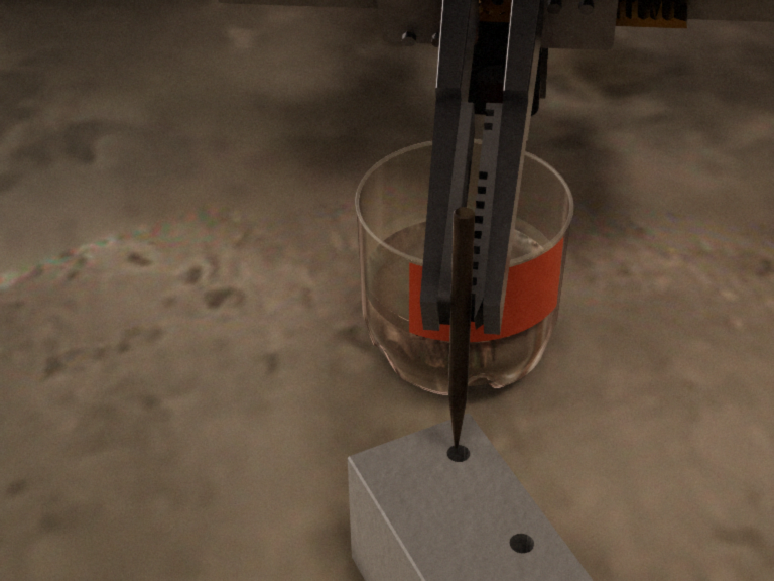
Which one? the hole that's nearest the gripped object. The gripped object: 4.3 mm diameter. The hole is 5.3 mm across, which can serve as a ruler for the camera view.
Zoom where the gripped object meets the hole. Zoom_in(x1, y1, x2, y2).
zoom_in(390, 340, 530, 480)
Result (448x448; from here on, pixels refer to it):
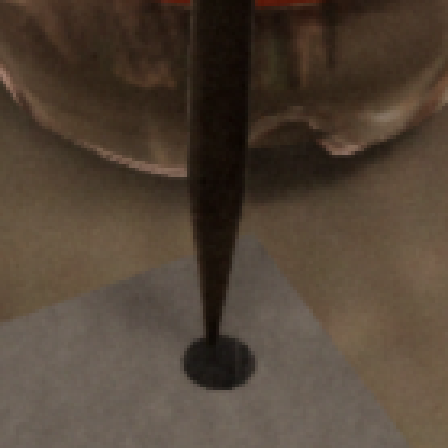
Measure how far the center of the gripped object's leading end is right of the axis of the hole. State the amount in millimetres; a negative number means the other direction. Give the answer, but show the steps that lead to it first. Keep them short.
Bottom at [211, 342], hole at [218, 362]
Gap along the axis ≈ 0.3 mm
Pushed straight in, it lands at [211, 345]
Its miss has a component of 8.2 px left
Scale that way ≈ 13.72 px/mm
Offset = 8.2 / 13.72 = 0.6 mm
Final answer: -0.6
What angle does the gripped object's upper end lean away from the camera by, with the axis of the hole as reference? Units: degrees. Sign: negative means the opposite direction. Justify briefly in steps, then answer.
If it were straight, the gripped object would be seen about 43° from end-on
It's seen about 47° from end-on
Its upper end leans 47 - 43 = 4° away from the camera, so its bottom points toward the camera
Final answer: 4
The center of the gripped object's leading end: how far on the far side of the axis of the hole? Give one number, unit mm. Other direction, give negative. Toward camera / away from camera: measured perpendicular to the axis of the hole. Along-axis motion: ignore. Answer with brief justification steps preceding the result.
Bottom at [211, 342], hole at [218, 362]
Gap along the axis ≈ 0.3 mm
Pushed straight in, it lands at [211, 345]
Its miss has a component of 16.5 px away from the camera
Scale that way ≈ 10.19 px/mm
Offset = 16.5 / 10.19 = 1.6 mm
Final answer: 1.6
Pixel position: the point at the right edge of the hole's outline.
[256, 364]
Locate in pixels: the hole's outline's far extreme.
[220, 334]
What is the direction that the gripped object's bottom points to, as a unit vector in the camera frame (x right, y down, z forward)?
[0.01, 0.81, 0.59]
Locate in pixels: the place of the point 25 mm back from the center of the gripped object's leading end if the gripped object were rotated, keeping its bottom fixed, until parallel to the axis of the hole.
[221, 96]
